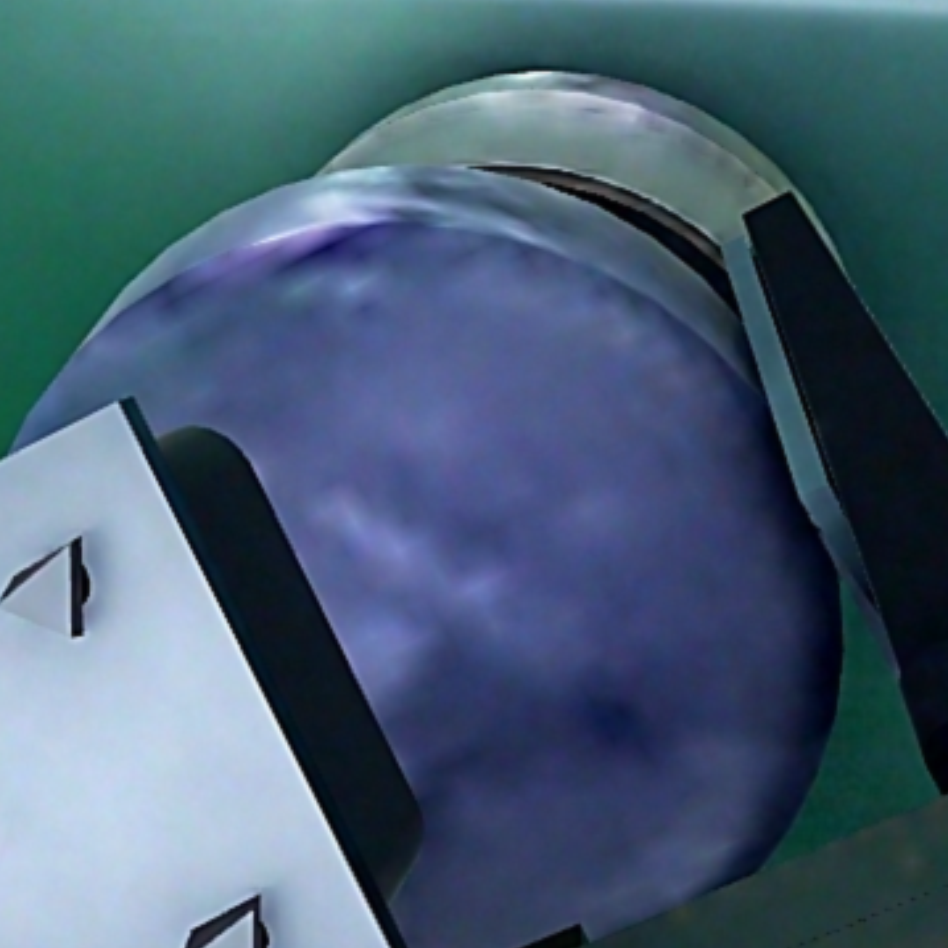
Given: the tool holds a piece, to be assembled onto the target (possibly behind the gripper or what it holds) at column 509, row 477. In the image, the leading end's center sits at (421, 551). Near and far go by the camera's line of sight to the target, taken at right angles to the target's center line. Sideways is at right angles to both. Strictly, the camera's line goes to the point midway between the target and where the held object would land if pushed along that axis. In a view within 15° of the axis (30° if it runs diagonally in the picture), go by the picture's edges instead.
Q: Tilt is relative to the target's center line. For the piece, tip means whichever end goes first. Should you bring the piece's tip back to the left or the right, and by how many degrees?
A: The right, 5.7°

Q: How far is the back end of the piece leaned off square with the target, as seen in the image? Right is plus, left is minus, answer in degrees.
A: 5.7°

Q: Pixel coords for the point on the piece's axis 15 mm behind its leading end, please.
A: (405, 629)

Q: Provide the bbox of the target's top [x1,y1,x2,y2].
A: [189, 148, 847, 776]

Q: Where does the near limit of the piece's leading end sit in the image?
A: (582, 198)

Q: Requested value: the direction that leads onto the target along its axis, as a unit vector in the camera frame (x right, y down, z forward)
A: [0.18, -0.32, 0.93]

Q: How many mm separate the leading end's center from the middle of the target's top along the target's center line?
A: 21.9 mm

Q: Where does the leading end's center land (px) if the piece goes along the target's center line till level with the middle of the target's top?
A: (465, 463)

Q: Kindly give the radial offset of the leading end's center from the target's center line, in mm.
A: 4.1
